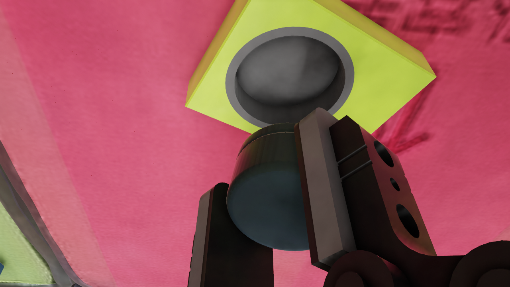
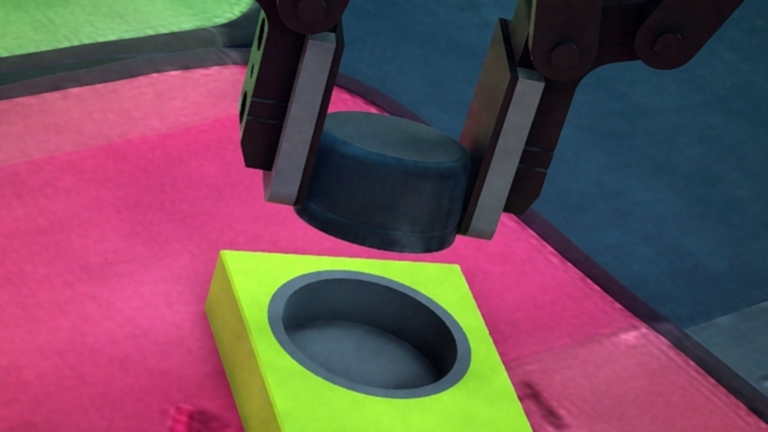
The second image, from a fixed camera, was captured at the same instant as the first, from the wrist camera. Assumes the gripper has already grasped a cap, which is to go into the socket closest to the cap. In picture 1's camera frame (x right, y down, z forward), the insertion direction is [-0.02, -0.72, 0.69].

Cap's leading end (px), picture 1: (291, 168)
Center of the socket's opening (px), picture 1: (289, 85)
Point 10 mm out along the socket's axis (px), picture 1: (292, 105)
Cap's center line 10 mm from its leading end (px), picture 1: (288, 192)
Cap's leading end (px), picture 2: (372, 223)
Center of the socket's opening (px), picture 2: (369, 332)
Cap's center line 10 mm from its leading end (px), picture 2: (384, 174)
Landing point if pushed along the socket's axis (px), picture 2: (337, 340)
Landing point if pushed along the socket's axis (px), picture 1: (284, 104)
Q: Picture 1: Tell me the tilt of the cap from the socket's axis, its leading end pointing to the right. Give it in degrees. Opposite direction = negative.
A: 9
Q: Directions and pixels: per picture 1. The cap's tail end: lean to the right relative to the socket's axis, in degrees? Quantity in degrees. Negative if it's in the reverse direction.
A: -9
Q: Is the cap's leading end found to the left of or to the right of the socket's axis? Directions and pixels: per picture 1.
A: Left
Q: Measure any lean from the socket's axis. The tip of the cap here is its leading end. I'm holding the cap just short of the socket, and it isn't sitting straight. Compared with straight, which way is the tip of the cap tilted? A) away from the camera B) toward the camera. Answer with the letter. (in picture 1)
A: A
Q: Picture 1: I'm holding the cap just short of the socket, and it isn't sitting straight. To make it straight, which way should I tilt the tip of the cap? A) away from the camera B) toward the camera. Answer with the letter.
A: B
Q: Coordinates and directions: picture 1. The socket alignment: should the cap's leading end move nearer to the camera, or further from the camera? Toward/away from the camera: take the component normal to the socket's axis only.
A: Nearer
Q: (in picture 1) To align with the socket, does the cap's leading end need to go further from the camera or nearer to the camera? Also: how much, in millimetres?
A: 7.7 mm nearer
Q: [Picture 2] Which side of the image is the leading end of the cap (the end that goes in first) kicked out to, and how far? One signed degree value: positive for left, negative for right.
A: -3°
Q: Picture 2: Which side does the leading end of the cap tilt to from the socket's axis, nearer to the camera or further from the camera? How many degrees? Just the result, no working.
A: 14° nearer
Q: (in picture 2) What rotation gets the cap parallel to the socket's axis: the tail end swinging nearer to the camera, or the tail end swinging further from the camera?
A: Nearer
